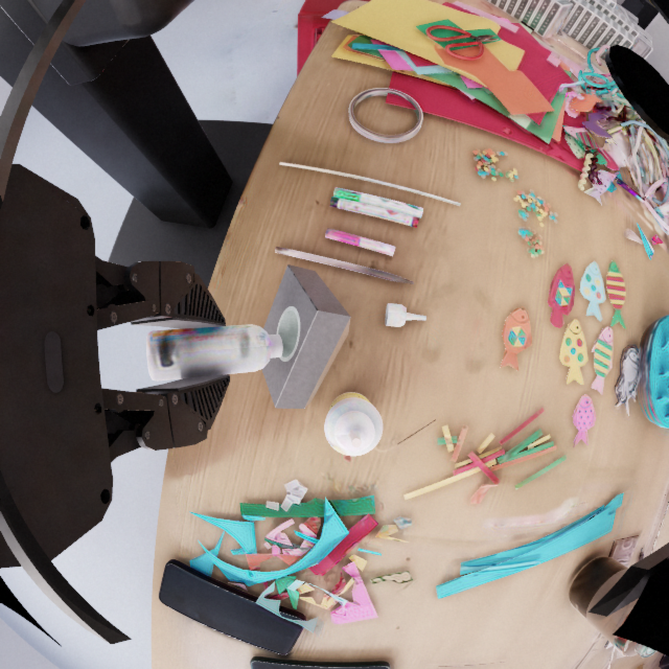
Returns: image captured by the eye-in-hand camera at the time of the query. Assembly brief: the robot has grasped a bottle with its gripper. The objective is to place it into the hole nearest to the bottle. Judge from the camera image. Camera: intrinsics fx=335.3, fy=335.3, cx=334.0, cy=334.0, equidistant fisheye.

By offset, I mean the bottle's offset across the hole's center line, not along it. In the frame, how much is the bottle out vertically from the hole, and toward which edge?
9 mm, toward the bottom edge
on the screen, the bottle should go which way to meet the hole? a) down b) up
b
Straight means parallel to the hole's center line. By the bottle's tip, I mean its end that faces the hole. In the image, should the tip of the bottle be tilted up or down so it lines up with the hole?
down
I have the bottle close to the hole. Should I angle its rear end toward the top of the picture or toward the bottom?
Top
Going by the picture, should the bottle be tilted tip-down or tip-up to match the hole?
tip-down
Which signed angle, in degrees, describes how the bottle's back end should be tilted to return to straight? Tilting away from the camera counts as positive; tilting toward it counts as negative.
-4°
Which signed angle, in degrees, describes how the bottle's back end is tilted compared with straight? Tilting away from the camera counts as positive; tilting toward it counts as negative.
+4°
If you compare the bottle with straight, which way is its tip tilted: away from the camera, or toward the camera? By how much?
Toward the camera, 4 degrees
